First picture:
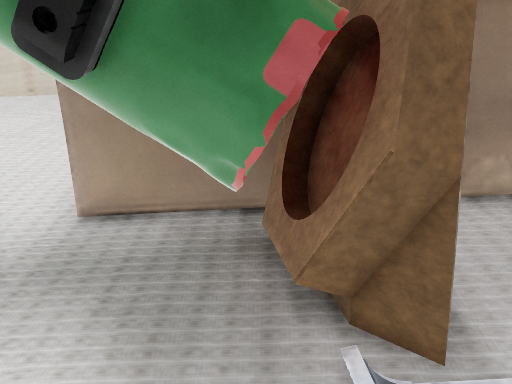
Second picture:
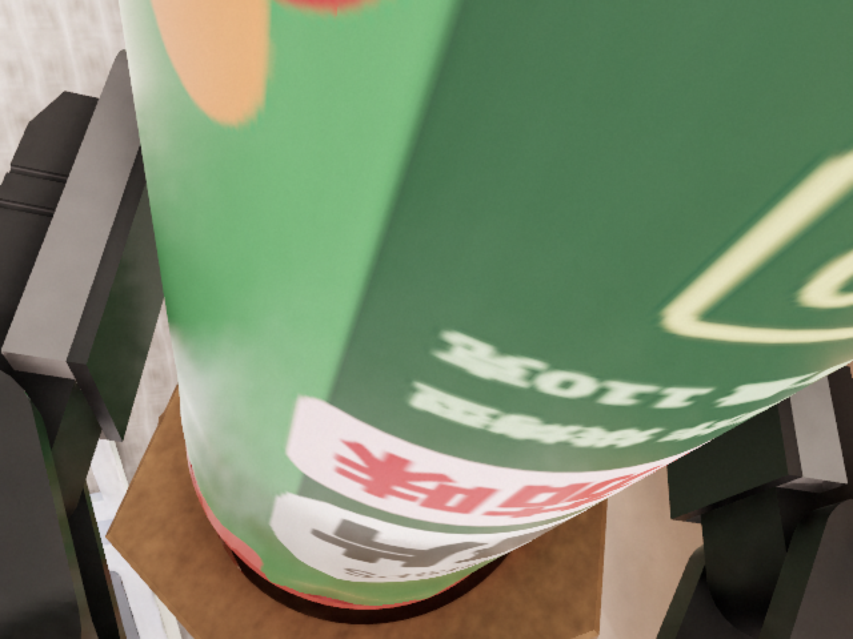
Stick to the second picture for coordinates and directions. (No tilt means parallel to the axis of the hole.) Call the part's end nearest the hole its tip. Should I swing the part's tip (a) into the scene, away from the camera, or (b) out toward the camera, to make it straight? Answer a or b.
b
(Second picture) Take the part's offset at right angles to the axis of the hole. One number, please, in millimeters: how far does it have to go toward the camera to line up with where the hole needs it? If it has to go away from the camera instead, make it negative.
-1 mm
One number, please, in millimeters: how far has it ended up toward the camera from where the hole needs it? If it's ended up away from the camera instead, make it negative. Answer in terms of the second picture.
+1 mm
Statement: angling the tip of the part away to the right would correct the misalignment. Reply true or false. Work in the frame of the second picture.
true
